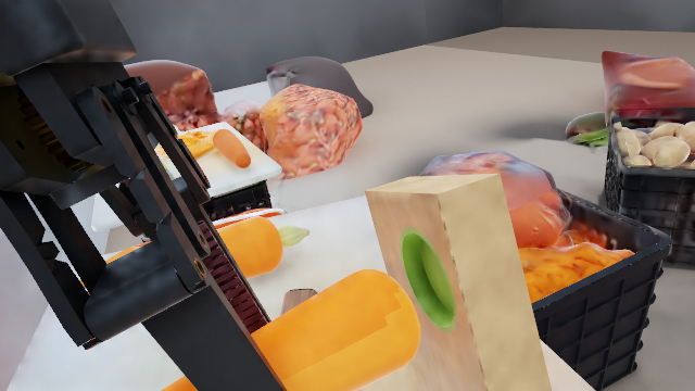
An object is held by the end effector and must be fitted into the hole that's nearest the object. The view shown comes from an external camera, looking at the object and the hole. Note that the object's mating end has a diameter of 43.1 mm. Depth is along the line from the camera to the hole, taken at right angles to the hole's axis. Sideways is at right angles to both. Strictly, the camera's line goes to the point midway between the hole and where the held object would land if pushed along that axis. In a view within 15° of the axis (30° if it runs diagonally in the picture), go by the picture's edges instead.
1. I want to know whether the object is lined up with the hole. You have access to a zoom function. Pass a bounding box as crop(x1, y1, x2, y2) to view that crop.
crop(220, 61, 550, 391)
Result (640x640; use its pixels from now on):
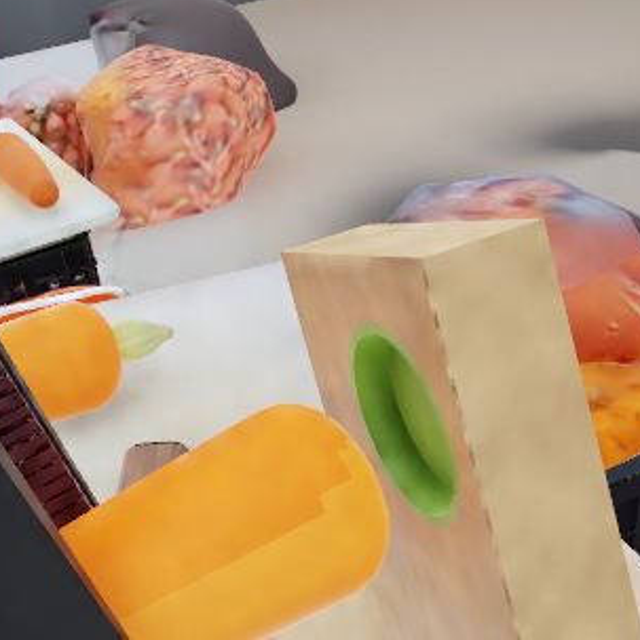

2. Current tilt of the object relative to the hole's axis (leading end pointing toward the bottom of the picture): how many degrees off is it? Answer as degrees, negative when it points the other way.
-6

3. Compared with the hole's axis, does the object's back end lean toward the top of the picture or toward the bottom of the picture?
Down

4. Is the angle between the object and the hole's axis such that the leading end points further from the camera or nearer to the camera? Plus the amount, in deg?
6° nearer

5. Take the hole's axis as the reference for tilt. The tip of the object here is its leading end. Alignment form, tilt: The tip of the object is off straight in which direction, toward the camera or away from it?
The tip is off straight by 6° toward the camera.

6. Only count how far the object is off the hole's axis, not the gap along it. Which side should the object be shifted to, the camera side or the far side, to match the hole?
The camera side, 5.6 mm.
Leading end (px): (365, 468)
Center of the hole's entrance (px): (399, 423)
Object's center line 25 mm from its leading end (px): (270, 518)
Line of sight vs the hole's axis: 69°
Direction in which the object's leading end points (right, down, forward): [0.89, -0.41, 0.19]
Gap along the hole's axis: 10.1 mm
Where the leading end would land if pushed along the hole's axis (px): (402, 453)
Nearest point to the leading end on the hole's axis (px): (360, 438)
